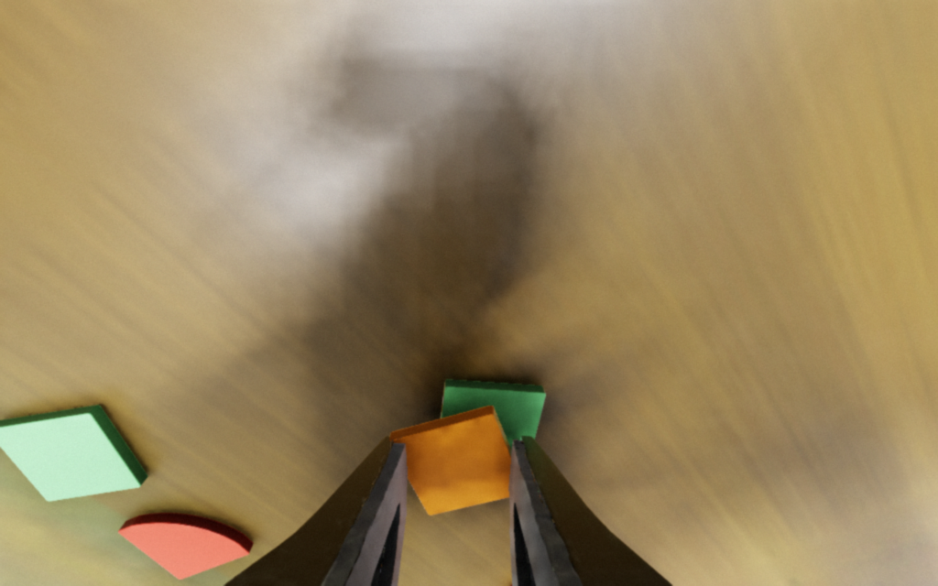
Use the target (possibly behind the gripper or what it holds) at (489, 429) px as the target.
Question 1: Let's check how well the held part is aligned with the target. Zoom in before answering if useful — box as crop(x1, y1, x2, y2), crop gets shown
crop(340, 316, 610, 586)
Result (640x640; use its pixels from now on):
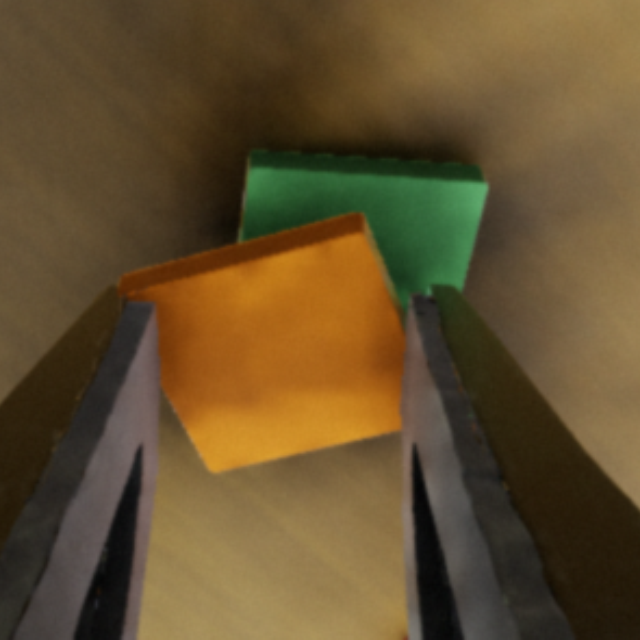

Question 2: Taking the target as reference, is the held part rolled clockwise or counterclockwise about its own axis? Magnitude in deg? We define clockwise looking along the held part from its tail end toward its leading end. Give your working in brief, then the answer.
Across its leading end, its midline runs from (168, 364) to (402, 305)
Matched to the target, that would run from (158, 321) to (406, 349)
So it's rolled about 27° counterclockwise
Answer: 27° counterclockwise

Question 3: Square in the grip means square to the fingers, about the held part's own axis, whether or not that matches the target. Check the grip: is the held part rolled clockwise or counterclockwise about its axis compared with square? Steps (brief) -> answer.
Across its leading end, its midline runs from (168, 364) to (402, 305)
Square in the fingers, that would run from (158, 331) to (407, 340)
So it's rolled about 21° counterclockwise
Answer: counterclockwise

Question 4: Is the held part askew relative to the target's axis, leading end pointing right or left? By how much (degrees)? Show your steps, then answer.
Leading end at (282, 335)
10 mm back along its center line: (277, 422)
If it were straight, that would be at (286, 423)
The difference has a component of 9.0 px left
At about 11.17 px/mm, that's 9.0 / 11.17 = 0.8 mm
Its tail end leans asin(0.8 / 10) = 5° that way, so its leading end points right
Answer: 5° right

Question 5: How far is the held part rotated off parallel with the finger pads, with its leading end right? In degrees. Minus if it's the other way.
1

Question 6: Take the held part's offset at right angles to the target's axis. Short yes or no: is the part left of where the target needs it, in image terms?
Yes

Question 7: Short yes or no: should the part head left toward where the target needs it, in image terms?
No

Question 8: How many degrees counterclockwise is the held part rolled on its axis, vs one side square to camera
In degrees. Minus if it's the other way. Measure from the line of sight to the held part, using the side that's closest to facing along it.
23

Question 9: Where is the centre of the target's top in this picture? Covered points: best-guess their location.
(353, 269)

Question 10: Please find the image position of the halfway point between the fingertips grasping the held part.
(281, 337)

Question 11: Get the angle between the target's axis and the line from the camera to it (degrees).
44

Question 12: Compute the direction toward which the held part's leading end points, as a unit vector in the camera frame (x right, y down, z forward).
[0.02, -0.41, 0.91]
